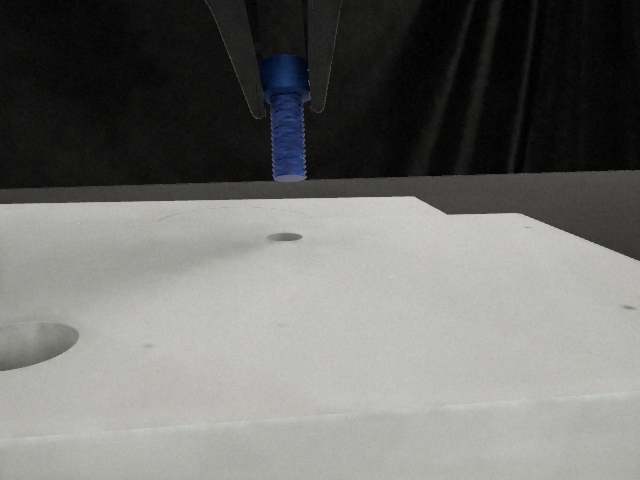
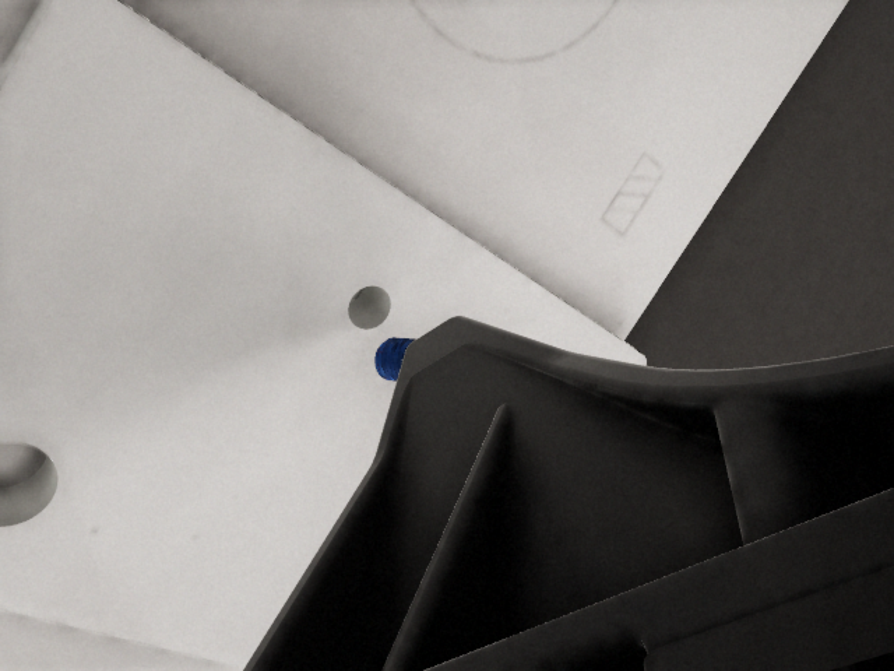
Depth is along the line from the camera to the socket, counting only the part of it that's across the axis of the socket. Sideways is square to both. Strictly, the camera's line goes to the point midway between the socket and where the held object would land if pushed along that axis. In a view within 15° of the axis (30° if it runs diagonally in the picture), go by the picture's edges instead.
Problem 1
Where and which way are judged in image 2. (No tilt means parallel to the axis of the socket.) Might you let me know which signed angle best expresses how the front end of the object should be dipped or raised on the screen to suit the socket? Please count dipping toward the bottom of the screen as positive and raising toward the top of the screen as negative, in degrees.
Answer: -20.6°
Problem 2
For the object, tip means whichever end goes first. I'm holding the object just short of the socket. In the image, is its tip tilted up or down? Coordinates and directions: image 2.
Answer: Down
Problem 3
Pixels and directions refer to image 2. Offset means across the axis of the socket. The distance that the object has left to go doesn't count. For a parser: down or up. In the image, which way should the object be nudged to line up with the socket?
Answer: up
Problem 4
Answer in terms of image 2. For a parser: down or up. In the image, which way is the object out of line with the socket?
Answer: down
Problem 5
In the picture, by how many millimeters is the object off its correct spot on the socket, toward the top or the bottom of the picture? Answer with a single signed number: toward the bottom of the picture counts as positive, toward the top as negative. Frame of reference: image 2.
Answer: +4 mm
